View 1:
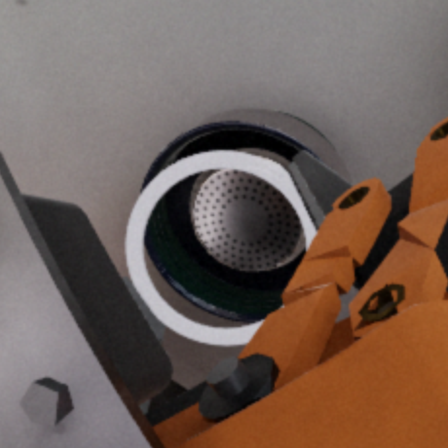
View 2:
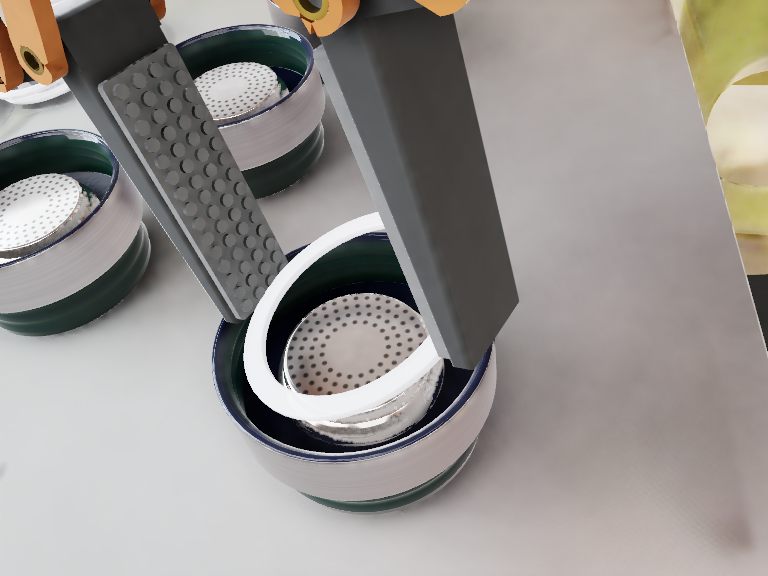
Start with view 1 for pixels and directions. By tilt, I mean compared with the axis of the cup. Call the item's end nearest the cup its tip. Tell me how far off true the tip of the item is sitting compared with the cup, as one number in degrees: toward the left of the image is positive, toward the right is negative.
9°

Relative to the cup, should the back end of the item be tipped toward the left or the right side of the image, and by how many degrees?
Toward the left side, 9 degrees

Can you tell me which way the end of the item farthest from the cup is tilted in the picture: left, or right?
Right

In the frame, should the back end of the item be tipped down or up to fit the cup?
down

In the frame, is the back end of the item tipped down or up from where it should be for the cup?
up

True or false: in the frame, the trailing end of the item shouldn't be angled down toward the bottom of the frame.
False

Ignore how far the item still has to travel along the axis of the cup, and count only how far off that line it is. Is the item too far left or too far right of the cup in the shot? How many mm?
Left, 2.2 mm

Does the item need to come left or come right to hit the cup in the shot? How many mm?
Right, 2.2 mm

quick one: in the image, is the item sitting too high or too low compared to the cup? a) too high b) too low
b

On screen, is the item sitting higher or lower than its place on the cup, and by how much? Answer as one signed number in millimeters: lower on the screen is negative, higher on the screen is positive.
-2.7 mm

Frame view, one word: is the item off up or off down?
down
